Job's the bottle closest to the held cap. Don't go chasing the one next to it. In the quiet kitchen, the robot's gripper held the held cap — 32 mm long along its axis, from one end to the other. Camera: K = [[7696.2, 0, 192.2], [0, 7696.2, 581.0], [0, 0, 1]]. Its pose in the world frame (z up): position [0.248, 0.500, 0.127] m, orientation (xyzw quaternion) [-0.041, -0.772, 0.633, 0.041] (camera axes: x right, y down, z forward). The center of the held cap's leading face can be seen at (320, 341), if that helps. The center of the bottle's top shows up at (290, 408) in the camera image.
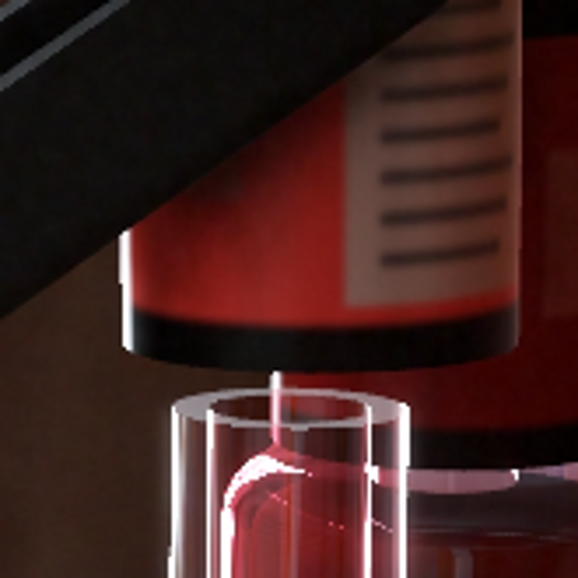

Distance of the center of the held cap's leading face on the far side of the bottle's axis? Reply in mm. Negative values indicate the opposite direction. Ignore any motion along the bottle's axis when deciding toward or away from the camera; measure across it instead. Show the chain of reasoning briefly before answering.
Lower end at (320, 341), bottle at (290, 408)
Gap along the axis ≈ 4.3 mm
Pushed straight on, it lands at (319, 419)
Its miss has a component of 10.7 px closer to the camera
Scale that way ≈ 3.17 px/mm
Offset = 10.7 / 3.17 = 3.4 mm
Final answer: -3.4
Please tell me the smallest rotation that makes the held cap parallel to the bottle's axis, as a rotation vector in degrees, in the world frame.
[-1, -1, 0]
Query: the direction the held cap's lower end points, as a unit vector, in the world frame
[-0.02, 0.01, -1.00]
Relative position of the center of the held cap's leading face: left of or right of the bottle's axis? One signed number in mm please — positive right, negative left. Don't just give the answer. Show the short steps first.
Lower end at (320, 341), bottle at (290, 408)
Gap along the axis ≈ 4.3 mm
Pushed straight on, it lands at (319, 419)
Its miss has a component of 29.3 px right
Scale that way ≈ 18.22 px/mm
Offset = 29.3 / 18.22 = 1.6 mm
Final answer: 1.6
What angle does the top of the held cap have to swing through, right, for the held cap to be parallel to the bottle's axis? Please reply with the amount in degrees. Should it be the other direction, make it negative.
1
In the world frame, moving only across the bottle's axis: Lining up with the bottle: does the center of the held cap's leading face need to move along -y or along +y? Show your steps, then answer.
Move right ≈ -1.6 mm, along [-0.99, 0.13, 0.00]
Move farther from the camera ≈ 3.4 mm, along [-0.13, -0.99, 0.00]
y: -1.6 × 0.13 + 3.4 × -0.99 = -3.6 mm
Final answer: -y
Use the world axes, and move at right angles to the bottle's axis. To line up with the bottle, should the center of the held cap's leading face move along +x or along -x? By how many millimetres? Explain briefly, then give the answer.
Move right ≈ -1.6 mm, along [-0.99, 0.13, 0.00]
Move farther from the camera ≈ 3.4 mm, along [-0.13, -0.99, 0.00]
x: -1.6 × -0.99 + 3.4 × -0.13 = 1.1 mm
Final answer: 1.1 mm +x
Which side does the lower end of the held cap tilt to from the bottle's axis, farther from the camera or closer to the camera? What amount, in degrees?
1° closer
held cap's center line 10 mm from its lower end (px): (320, 159)
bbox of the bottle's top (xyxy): [171, 388, 409, 429]
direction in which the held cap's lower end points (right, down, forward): [0.01, 0.98, 0.19]
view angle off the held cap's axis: 81°
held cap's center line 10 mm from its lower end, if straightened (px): (323, 160)
